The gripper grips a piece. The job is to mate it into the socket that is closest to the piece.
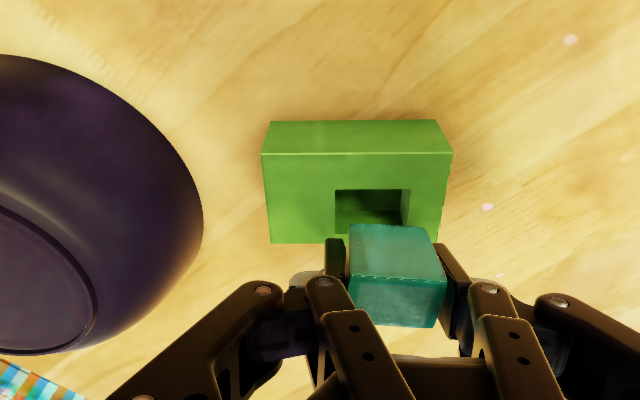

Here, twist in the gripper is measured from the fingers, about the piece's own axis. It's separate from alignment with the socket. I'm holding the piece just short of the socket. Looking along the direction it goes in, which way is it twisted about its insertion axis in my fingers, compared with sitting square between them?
Clockwise
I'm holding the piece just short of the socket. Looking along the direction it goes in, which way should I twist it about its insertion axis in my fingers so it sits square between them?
Counterclockwise
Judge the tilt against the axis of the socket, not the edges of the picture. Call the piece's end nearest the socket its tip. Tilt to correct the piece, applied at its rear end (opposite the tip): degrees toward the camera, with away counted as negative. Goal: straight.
-4°
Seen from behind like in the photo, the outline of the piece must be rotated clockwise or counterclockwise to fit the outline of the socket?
counterclockwise
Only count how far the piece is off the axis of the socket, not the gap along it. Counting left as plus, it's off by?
-2.8 mm
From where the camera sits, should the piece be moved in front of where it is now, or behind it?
in front
